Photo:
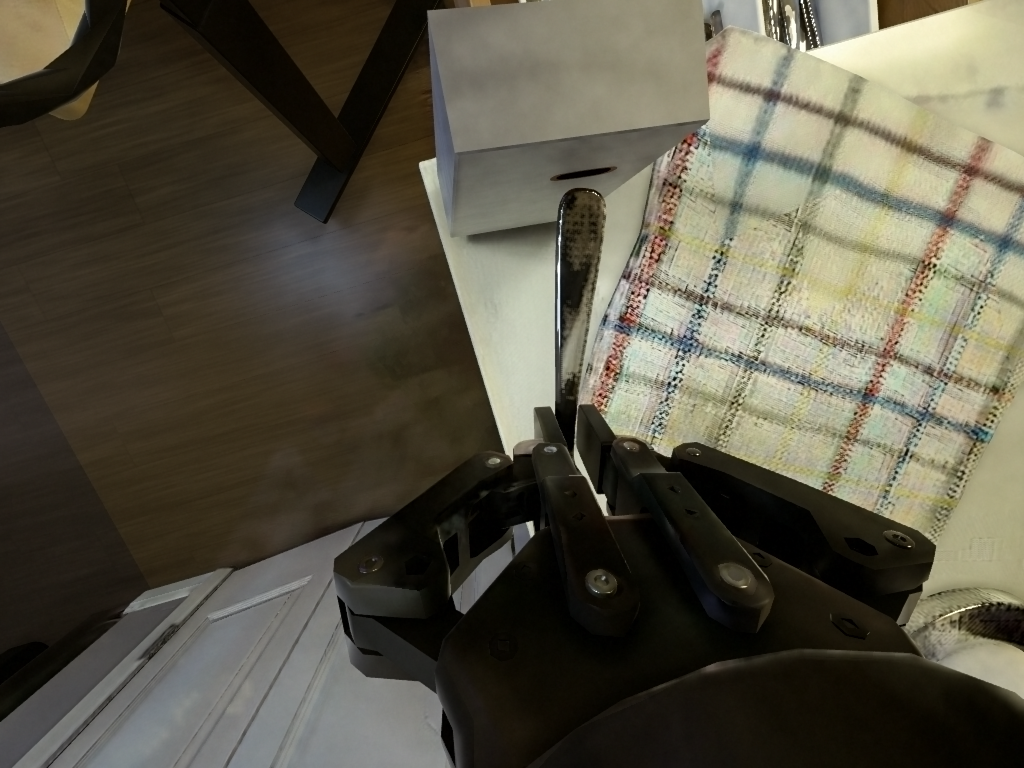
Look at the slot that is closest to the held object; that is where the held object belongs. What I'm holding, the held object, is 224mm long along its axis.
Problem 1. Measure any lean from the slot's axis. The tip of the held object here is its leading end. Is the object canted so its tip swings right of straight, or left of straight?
Right
